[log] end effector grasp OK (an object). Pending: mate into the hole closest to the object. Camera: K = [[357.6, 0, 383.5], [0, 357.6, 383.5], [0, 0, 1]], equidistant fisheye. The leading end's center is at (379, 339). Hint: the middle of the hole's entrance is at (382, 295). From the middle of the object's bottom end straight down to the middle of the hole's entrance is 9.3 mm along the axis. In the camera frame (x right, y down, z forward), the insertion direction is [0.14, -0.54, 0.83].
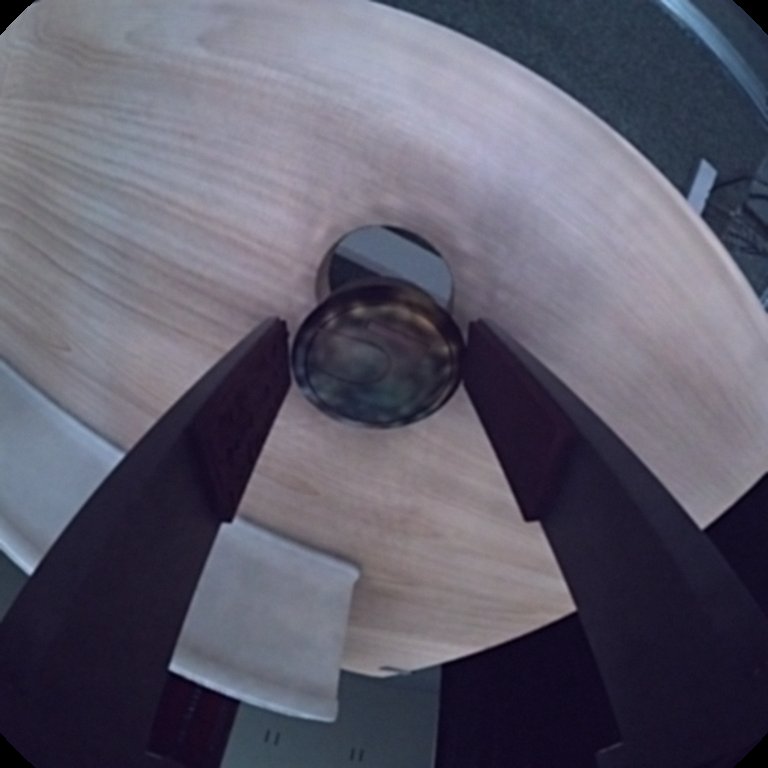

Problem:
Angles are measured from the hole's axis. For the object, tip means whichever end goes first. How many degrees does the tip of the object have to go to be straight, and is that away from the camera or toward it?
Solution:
3°, away from the camera

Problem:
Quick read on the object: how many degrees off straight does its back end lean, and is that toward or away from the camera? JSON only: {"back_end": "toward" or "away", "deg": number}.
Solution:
{"back_end": "away", "deg": 3}

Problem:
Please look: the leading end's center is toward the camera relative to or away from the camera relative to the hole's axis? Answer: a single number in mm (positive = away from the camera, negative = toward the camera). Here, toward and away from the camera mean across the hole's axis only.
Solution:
10

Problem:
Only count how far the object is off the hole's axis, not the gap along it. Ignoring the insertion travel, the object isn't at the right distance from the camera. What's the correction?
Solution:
Bring it closer to the camera.
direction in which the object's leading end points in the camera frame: [-0.02, -0.63, 0.77]
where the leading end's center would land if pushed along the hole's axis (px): (383, 327)
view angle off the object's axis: 32°
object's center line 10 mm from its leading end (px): (379, 358)

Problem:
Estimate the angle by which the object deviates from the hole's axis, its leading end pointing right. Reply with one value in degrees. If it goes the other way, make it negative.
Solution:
-11

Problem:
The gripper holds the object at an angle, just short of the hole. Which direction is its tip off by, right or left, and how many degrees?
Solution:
Left, 11 degrees
